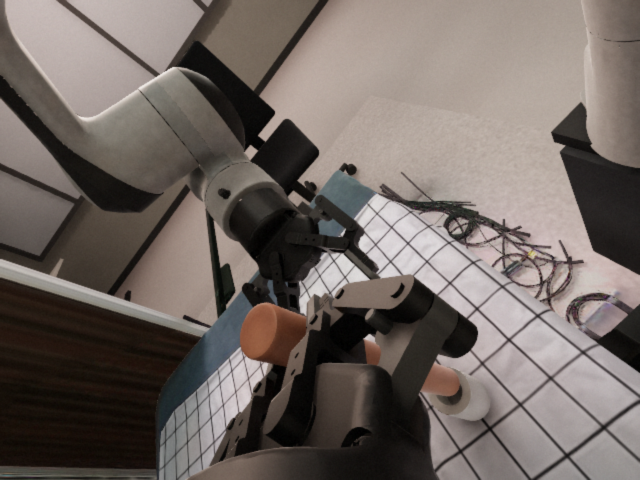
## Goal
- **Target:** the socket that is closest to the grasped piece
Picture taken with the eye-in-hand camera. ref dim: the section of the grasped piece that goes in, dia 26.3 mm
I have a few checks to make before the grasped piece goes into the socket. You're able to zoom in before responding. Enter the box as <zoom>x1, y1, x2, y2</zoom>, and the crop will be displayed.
<zoom>400, 340, 500, 440</zoom>
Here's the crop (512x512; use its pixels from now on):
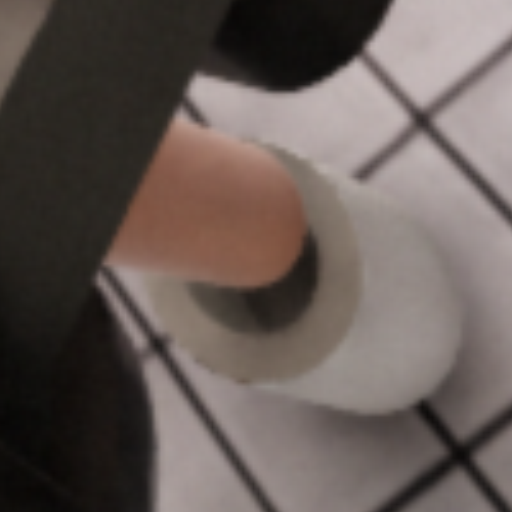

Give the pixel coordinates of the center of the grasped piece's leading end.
(238,213)

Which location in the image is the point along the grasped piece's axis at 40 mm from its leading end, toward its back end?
(157,191)

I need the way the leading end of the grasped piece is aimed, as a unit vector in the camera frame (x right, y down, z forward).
[0.62, 0.40, 0.68]

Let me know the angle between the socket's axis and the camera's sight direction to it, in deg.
23°

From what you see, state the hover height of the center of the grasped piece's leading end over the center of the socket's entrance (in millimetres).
3 mm

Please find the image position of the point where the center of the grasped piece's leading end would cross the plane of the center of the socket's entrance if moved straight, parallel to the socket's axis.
(244,215)

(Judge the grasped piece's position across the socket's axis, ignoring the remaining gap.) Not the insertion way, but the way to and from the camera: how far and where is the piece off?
2 mm too far from the camera

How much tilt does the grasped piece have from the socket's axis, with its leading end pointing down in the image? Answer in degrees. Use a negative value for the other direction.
-2

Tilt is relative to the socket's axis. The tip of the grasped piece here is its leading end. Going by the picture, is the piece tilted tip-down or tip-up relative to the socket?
tip-up

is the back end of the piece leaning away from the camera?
no

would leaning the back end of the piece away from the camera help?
yes
